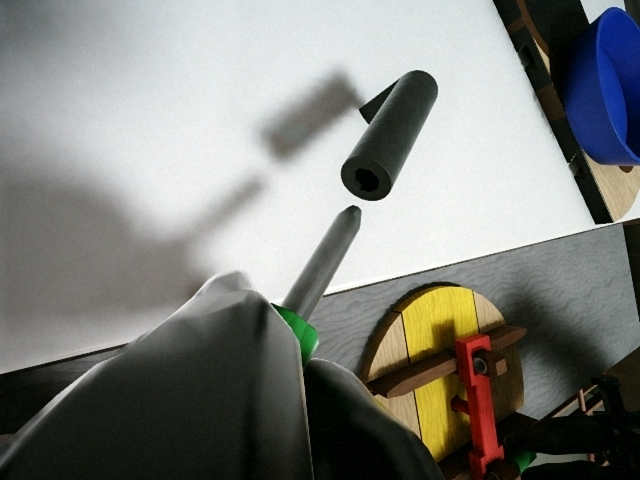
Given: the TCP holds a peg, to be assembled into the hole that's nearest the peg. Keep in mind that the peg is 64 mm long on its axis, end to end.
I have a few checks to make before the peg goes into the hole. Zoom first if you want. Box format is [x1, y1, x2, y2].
[260, 100, 460, 300]
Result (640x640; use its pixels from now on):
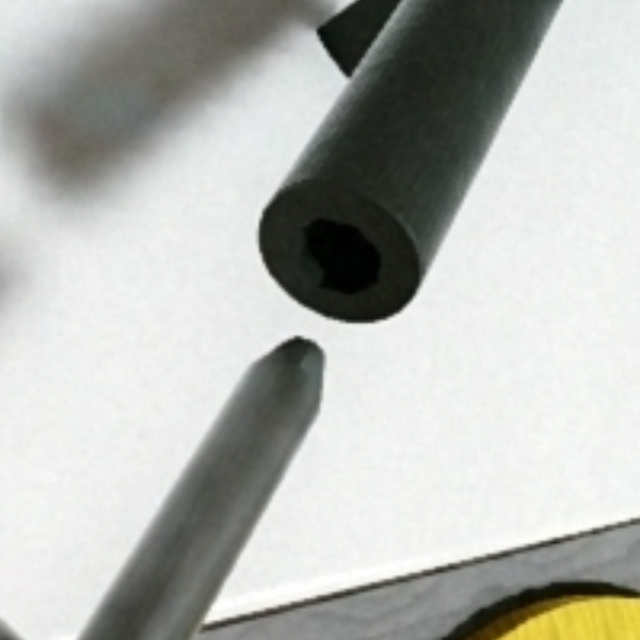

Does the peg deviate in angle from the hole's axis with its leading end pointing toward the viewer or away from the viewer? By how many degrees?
0 degrees

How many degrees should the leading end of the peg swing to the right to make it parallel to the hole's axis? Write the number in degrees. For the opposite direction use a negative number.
-1

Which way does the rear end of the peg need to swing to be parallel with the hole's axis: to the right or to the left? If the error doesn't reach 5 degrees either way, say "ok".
ok

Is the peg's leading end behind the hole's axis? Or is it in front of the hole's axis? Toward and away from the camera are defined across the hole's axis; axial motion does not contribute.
Behind

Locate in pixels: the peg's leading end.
(306, 351)

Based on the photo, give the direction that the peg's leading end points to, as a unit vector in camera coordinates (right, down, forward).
[0.45, -0.71, 0.54]

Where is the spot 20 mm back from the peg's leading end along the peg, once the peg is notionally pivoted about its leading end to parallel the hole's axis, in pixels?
(211, 518)

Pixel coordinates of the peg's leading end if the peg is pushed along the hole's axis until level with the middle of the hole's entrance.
(332, 304)

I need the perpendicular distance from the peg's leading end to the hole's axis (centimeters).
0.58
